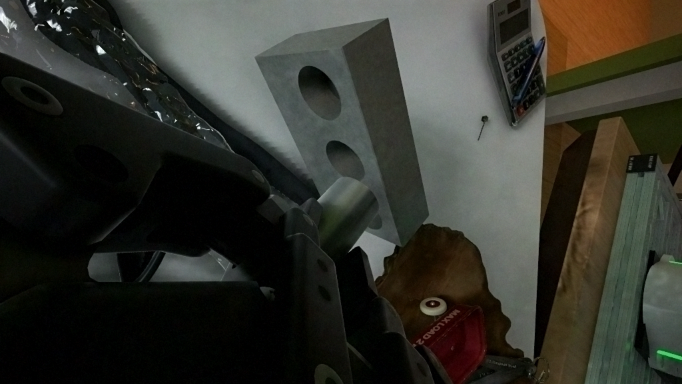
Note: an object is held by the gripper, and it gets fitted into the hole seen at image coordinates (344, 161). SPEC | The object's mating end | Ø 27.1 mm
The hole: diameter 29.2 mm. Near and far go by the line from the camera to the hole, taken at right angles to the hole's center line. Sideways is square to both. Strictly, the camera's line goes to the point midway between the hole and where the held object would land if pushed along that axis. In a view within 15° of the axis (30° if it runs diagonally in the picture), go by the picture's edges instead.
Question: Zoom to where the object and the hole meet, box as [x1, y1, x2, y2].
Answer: [280, 60, 510, 290]
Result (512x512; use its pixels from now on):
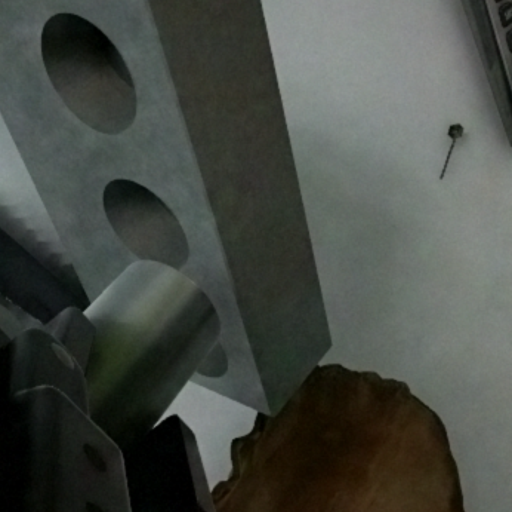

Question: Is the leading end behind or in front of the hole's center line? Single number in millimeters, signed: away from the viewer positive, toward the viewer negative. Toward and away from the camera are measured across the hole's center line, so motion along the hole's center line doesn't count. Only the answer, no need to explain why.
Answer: -15.0

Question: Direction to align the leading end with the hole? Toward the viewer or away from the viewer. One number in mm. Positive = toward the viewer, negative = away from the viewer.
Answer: -15.0

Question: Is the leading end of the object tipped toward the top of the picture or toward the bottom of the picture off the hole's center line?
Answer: Up

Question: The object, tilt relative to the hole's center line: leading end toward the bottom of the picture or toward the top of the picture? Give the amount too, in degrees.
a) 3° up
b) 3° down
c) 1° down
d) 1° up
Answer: a

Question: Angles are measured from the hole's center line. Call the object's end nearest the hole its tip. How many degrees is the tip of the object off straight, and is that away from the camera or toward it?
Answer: 4°, away from the camera

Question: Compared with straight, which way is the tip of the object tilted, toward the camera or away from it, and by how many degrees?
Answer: Away from the camera, 4°
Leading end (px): x=172, y=304
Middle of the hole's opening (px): x=144, y=226
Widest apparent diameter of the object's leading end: 116 px
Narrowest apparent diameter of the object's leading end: 61 px
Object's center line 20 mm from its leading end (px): x=120, y=364
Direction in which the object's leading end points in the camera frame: [0.58, -0.64, 0.50]
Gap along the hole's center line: 17.6 mm
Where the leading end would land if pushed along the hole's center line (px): x=217, y=258
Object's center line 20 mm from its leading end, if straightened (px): x=114, y=362
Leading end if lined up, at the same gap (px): x=99, y=267
